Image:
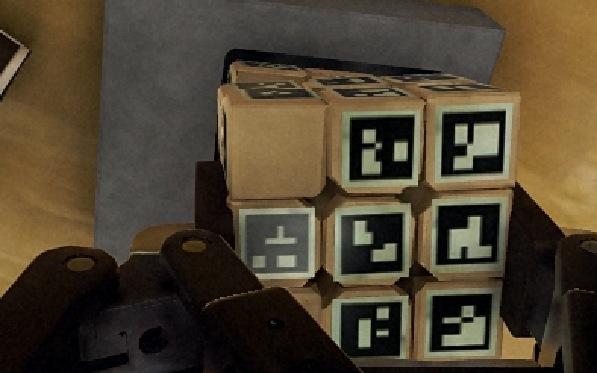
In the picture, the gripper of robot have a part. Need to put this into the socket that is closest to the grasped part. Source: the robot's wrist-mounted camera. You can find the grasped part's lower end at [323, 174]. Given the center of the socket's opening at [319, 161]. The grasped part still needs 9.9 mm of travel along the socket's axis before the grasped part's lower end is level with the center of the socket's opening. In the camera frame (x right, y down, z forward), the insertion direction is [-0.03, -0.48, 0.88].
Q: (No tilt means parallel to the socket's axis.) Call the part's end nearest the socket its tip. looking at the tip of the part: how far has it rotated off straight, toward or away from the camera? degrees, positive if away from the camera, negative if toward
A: +14°
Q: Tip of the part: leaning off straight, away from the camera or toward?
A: Away
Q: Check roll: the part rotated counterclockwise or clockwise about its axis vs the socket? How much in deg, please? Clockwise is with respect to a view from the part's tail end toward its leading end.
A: 1 degree counterclockwise
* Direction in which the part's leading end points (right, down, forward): [-0.02, -0.25, 0.97]
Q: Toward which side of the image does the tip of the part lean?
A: Left
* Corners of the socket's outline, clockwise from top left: [226, 46], [451, 72], [398, 258], [200, 240]
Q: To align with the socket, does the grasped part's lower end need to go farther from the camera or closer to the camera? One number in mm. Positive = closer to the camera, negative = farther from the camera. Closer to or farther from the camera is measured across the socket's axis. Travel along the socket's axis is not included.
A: -1.0
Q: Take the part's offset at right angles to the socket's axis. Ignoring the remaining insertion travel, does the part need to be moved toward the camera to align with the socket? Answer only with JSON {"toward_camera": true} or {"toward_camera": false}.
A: {"toward_camera": false}
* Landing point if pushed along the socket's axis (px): [318, 158]
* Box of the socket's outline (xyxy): [200, 46, 451, 258]
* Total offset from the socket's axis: 1.0 mm
